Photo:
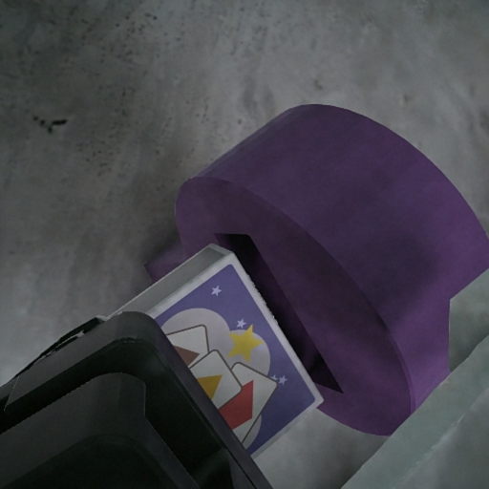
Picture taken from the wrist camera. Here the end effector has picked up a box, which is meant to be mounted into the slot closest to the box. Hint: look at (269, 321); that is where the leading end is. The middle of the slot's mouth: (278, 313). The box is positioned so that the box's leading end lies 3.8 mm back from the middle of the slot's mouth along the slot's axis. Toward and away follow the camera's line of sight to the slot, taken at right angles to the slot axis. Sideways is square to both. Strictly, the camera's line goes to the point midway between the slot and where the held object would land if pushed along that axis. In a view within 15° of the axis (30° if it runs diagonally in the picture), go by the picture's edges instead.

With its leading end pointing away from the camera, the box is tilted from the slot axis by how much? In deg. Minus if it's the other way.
-9
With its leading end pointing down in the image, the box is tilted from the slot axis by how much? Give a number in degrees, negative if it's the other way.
5
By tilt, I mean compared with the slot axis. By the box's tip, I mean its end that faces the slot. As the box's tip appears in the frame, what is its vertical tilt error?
Tip tilted down
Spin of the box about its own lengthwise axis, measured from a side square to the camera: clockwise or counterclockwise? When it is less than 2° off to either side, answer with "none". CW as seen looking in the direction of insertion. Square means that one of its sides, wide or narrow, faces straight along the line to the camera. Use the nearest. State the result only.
clockwise
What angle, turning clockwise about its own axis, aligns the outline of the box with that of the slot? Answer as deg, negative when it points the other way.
-1
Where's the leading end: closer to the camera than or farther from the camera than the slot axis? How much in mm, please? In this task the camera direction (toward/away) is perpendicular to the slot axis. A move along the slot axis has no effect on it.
0.2 mm closer
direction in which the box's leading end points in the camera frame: [0.79, -0.57, 0.23]
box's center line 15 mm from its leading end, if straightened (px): (233, 354)
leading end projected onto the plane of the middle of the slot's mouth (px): (278, 313)
